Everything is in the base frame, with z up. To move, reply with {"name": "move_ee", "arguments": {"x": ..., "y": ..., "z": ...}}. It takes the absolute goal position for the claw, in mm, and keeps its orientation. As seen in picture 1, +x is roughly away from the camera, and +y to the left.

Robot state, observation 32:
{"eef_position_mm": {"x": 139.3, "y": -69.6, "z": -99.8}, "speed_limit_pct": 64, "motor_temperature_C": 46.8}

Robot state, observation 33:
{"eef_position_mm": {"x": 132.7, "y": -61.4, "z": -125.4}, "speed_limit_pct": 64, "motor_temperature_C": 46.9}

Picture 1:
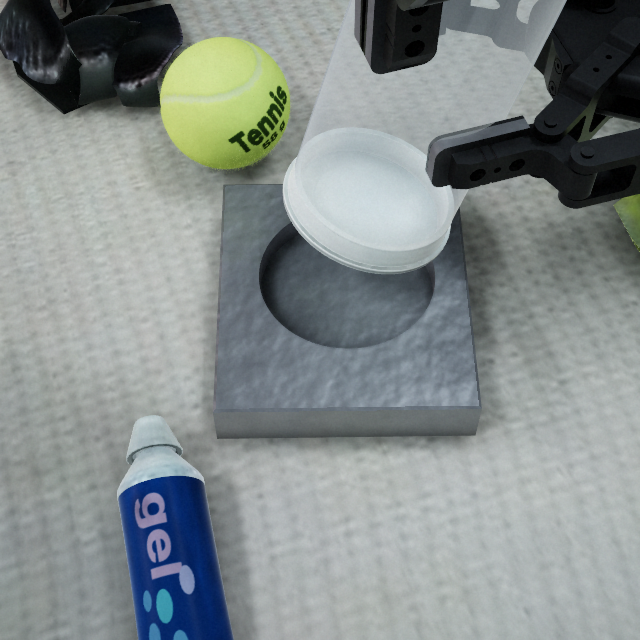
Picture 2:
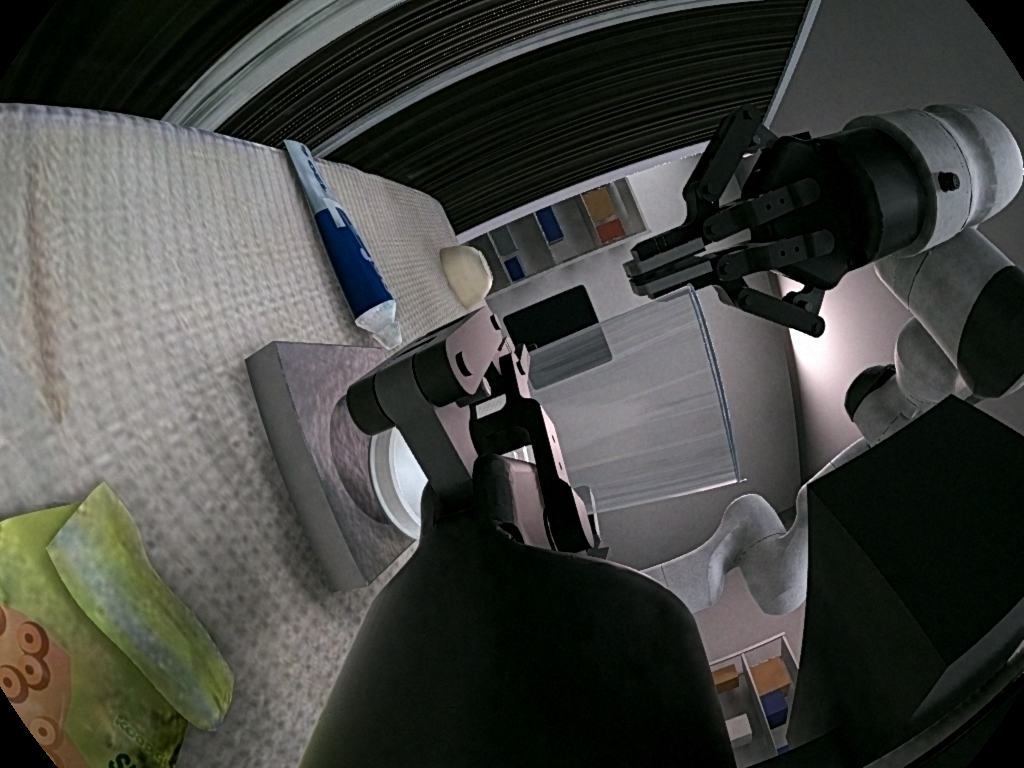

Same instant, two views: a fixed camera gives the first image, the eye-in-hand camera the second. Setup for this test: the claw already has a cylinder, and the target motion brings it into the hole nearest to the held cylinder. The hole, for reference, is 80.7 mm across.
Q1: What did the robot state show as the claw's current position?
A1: {"x": 132.7, "y": -61.4, "z": -125.4}
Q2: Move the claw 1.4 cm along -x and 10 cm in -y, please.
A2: {"name": "move_ee", "arguments": {"x": 118.7, "y": -161.4, "z": -125.4}}
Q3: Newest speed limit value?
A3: 64%
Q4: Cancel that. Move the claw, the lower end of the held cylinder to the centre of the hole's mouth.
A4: {"name": "move_ee", "arguments": {"x": 117.1, "y": -54.0, "z": -155.2}}
